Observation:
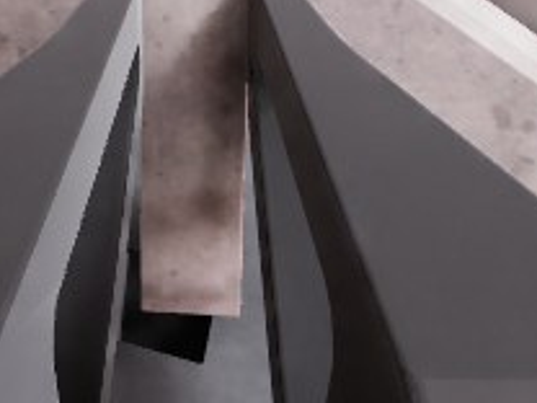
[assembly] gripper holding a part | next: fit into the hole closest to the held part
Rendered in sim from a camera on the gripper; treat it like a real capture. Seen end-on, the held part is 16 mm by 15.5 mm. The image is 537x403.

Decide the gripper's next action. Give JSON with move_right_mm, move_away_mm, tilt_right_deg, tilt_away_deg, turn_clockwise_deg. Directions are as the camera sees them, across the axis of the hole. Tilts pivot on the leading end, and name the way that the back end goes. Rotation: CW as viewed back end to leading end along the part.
{"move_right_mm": -4.3, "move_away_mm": -0.3, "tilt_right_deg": 6, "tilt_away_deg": -4, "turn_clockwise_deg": 9}
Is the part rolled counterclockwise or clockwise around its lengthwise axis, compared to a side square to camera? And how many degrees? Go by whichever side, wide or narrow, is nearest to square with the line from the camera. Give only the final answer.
Clockwise, 2°
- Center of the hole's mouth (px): (163, 302)
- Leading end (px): (192, 275)
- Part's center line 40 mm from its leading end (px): (195, 58)
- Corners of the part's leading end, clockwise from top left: (150, 237), (238, 241), (240, 318), (140, 313)
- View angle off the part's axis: 46°
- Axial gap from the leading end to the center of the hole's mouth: 6.4 mm
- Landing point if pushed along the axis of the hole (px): (188, 304)
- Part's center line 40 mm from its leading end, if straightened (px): (219, 71)
